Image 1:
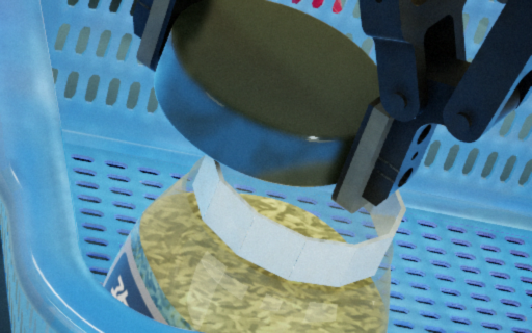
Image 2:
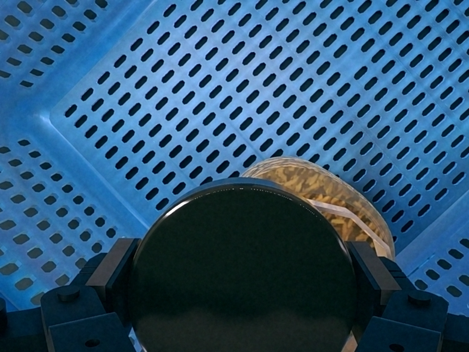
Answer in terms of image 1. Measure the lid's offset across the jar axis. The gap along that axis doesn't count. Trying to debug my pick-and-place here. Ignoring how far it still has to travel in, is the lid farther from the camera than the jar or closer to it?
Farther
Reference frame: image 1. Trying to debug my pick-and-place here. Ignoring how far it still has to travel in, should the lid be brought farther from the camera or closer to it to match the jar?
Closer
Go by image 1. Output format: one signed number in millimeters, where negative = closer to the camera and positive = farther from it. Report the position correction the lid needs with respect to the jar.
-13.5
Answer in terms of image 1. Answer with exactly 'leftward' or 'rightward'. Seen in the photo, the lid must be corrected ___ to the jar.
rightward
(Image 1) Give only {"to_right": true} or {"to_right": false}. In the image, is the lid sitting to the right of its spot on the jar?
{"to_right": false}
